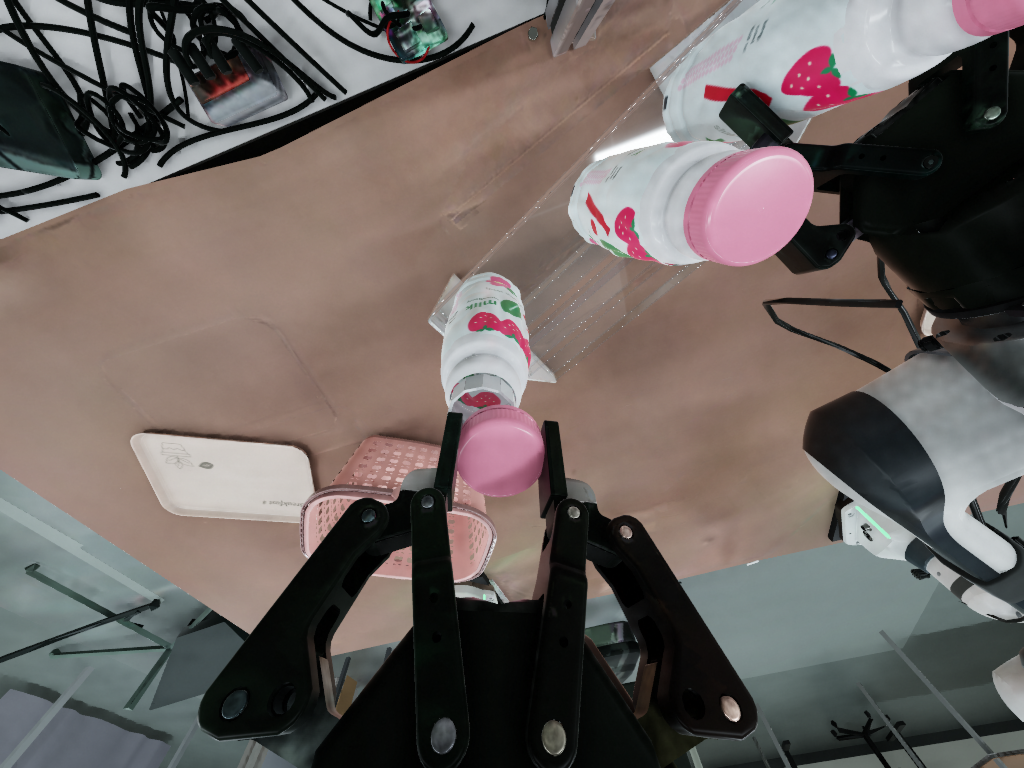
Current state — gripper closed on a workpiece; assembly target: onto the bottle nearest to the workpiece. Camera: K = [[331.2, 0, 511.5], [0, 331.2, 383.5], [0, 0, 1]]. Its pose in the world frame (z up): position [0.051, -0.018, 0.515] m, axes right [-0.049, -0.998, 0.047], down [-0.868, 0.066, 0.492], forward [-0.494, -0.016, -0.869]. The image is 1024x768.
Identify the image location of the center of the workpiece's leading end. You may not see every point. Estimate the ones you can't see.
[500, 443]

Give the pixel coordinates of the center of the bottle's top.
[482, 416]

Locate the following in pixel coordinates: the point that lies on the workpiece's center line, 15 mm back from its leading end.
[500, 460]

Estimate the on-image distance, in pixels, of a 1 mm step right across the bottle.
2.0

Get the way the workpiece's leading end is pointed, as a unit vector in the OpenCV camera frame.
[-0.05, -0.33, 0.94]

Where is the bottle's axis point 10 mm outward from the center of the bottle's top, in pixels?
[481, 429]

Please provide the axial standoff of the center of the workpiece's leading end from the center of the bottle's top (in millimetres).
10.9 mm

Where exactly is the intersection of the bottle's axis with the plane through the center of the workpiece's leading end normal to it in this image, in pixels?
[481, 430]

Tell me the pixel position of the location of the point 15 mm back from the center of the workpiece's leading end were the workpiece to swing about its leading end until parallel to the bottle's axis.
[500, 465]

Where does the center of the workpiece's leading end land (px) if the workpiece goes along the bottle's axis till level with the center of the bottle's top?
[499, 429]

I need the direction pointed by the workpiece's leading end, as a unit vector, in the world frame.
[-0.17, 0.01, -0.98]

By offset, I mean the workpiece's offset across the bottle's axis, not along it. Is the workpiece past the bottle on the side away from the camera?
Yes

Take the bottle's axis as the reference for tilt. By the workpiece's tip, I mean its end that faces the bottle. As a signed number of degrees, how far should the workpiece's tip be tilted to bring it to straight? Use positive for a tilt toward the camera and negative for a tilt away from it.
+10°

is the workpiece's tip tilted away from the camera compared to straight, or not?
yes

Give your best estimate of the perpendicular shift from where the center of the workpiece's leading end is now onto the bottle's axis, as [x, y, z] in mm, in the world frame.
[8.3, 8.2, 0.0]

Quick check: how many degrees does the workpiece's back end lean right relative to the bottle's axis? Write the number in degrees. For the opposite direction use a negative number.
0

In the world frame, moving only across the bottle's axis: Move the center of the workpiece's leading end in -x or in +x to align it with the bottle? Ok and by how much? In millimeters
+x, 8.3 mm
